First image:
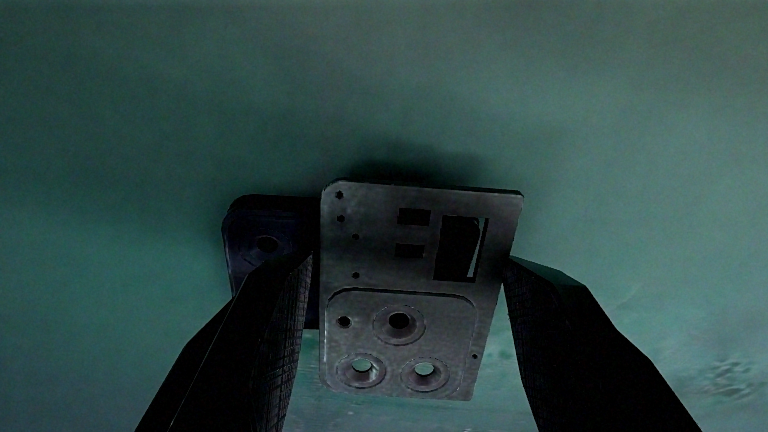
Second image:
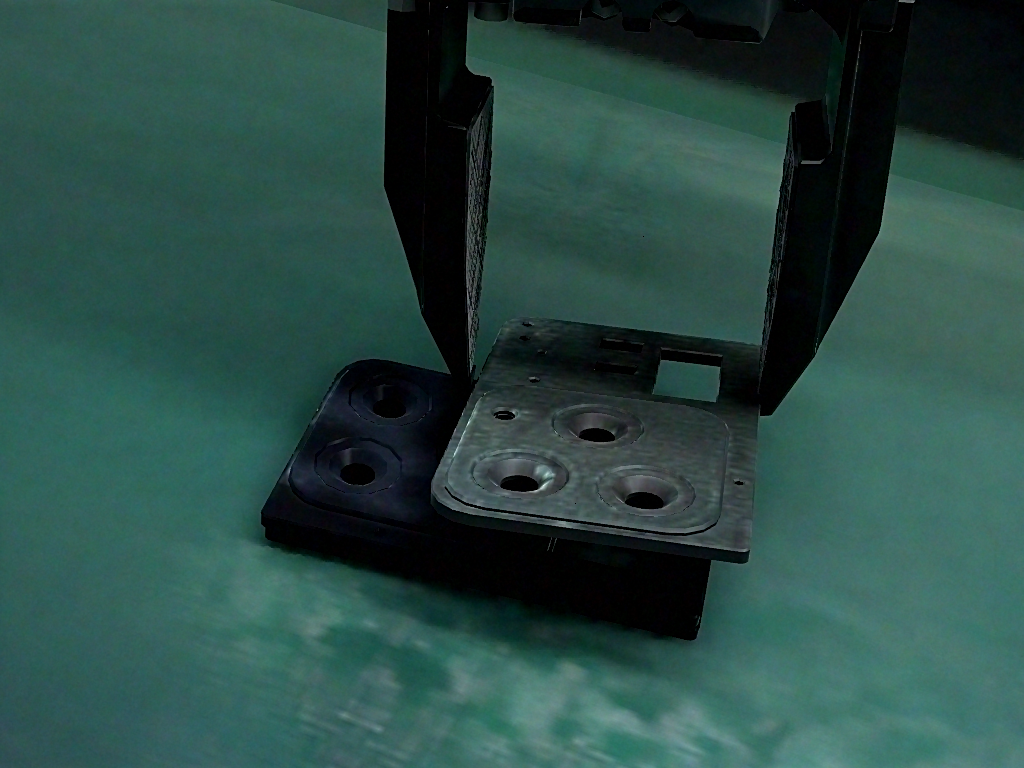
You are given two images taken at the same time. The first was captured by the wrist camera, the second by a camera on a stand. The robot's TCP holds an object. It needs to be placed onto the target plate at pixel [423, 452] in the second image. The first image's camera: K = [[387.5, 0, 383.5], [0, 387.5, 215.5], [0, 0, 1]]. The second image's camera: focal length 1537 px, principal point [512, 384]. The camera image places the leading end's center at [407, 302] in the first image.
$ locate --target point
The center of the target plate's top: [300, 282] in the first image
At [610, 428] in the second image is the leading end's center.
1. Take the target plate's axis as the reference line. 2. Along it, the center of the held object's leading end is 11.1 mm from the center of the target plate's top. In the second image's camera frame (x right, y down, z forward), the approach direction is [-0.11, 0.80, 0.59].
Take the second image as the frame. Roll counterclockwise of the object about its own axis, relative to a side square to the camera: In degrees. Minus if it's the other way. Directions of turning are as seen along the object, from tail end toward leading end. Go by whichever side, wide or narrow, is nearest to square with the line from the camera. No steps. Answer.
-4
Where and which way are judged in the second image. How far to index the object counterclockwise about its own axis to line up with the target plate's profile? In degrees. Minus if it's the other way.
-2
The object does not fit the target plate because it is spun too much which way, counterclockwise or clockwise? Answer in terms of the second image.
counterclockwise
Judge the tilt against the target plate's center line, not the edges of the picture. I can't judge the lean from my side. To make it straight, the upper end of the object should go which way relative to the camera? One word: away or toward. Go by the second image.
toward
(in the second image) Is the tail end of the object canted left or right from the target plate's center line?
Left
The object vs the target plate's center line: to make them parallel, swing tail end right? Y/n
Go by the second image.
Yes
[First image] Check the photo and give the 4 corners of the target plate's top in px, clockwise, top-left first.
[217, 213], [379, 222], [363, 333], [235, 331]
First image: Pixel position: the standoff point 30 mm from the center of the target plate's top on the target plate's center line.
[287, 369]
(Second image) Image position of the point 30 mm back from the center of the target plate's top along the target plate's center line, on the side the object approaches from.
[437, 312]
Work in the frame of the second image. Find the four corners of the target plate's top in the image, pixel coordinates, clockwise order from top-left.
[347, 350], [569, 400], [512, 571], [257, 510]
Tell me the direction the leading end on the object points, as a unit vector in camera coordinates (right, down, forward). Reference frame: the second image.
[-0.05, 0.89, 0.45]
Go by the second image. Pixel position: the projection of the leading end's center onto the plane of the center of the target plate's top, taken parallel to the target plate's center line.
[601, 477]
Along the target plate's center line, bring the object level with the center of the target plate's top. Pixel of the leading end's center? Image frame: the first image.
[402, 275]
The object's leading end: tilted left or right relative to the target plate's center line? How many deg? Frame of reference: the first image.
Right, 5 degrees
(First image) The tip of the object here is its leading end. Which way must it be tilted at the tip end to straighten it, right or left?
left
